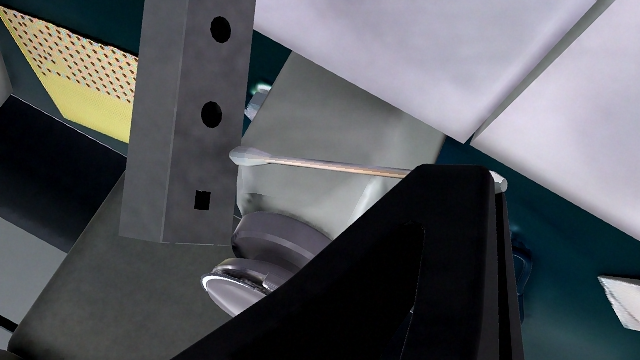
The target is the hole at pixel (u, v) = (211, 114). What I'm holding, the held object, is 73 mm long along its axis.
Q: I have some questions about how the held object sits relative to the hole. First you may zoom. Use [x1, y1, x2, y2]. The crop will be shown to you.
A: [160, 30, 350, 220]
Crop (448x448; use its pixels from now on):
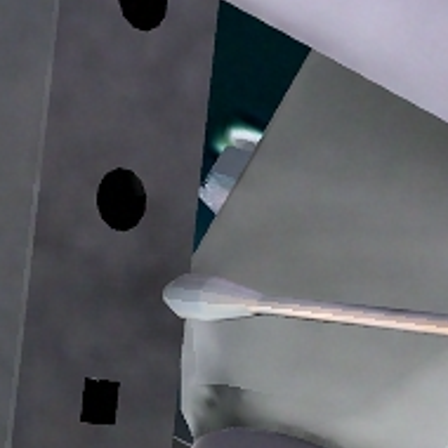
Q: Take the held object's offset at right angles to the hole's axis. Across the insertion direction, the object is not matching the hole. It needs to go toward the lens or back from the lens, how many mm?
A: Toward the lens, 5 mm.
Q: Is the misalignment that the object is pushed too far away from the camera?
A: Yes
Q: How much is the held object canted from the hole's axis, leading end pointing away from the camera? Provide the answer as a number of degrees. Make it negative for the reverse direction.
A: 2
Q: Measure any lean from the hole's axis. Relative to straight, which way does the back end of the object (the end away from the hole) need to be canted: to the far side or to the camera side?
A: Far side
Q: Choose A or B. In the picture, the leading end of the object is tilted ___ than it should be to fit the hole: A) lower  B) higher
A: B
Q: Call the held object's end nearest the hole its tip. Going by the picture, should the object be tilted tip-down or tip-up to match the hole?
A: tip-down
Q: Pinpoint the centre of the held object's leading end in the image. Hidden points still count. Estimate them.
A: [171, 294]
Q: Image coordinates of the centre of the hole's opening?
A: [121, 199]
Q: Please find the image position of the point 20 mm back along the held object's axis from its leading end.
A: [306, 309]
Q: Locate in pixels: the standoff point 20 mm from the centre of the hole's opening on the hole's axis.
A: [261, 196]
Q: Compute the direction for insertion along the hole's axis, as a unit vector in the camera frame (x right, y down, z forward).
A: [-0.74, -0.04, 0.68]
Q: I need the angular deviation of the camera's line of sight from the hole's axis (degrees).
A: 39°
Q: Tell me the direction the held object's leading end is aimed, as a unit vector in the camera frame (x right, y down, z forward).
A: [-0.71, -0.09, 0.70]
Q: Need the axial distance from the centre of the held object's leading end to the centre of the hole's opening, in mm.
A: 2 mm
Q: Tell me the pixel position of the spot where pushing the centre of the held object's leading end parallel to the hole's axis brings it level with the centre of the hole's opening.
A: [160, 293]
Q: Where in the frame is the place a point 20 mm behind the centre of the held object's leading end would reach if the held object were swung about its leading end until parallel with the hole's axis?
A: [312, 298]
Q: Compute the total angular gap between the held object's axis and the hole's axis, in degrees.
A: 3°
